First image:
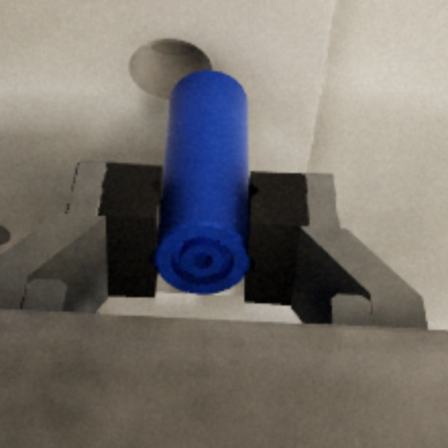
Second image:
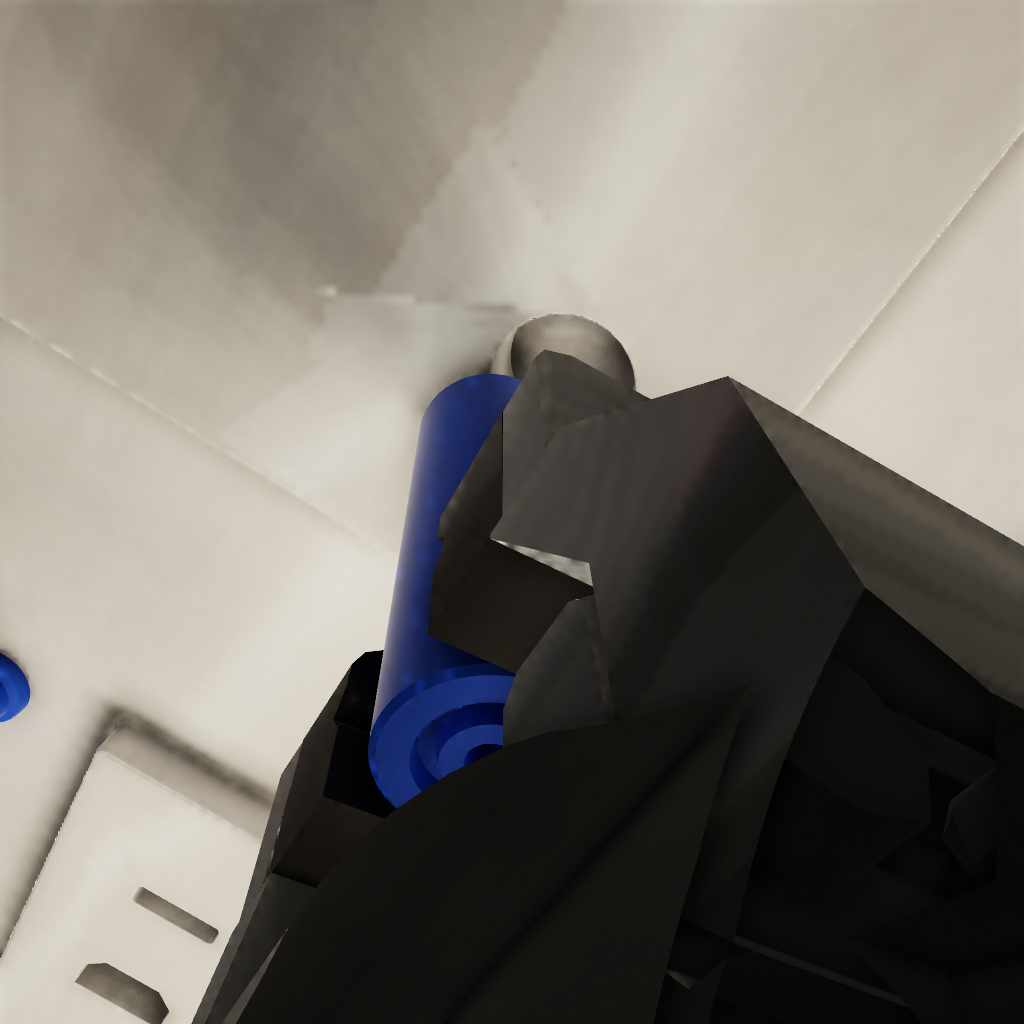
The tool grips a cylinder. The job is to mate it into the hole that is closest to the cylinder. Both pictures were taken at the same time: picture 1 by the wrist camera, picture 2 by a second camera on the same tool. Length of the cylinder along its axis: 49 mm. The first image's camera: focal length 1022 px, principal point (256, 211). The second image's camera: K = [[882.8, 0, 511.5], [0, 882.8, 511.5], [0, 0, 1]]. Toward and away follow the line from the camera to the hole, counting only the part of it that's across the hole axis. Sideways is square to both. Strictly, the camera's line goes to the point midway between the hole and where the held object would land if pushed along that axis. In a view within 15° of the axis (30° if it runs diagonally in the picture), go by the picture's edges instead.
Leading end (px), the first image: (208, 103)
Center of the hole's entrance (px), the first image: (170, 70)
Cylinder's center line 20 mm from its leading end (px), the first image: (206, 159)
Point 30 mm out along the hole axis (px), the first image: (161, 183)
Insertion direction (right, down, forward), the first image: [0.00, -0.78, 0.63]
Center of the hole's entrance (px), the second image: (561, 387)
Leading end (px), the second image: (490, 438)
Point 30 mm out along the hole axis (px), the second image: (516, 482)
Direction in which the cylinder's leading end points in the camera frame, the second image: [-0.02, -0.50, 0.86]
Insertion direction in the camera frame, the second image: [0.18, -0.39, 0.90]
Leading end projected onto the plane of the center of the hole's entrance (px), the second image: (498, 425)
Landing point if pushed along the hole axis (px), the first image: (209, 86)

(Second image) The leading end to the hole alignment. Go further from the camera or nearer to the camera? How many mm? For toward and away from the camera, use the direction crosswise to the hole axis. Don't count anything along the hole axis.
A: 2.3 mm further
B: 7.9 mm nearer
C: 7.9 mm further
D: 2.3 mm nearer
B

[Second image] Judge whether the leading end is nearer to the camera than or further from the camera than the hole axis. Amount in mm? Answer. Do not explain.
7.9 mm further

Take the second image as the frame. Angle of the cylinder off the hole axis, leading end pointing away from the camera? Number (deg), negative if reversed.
-1

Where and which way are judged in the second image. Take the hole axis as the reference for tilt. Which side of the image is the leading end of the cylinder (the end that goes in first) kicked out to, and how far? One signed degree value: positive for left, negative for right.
13°

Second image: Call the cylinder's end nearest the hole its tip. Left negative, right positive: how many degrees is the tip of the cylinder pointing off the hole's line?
-13°
